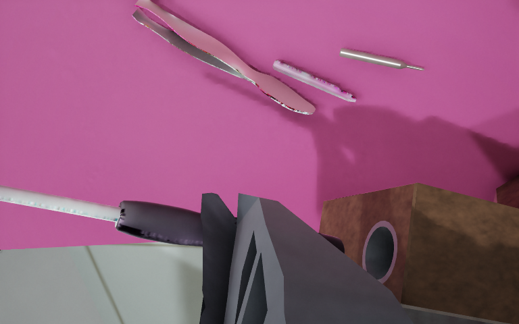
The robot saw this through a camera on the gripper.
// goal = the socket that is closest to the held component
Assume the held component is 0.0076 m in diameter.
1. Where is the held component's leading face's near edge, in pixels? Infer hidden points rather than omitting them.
(345, 256)

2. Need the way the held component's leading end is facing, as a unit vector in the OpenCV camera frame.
[0.89, 0.22, 0.41]

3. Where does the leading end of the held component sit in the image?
(336, 254)

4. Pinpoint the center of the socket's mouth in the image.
(379, 252)

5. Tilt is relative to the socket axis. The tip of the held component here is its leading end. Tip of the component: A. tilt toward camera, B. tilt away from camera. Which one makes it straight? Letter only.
A

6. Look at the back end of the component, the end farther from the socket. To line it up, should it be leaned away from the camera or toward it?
Away

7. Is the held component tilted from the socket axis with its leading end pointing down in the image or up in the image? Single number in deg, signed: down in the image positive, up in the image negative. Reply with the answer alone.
-1

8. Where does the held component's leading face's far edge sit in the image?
(327, 252)

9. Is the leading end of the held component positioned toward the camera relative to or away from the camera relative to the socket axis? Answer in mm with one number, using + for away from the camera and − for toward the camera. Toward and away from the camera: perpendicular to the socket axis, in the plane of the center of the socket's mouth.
-0.2

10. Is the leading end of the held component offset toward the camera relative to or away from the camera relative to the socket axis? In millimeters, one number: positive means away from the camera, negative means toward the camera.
-0.2

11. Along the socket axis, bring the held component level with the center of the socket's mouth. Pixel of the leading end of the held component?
(377, 262)

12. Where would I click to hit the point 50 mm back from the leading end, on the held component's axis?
(102, 211)

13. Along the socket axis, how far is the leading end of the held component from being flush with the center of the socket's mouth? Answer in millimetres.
10.2 mm
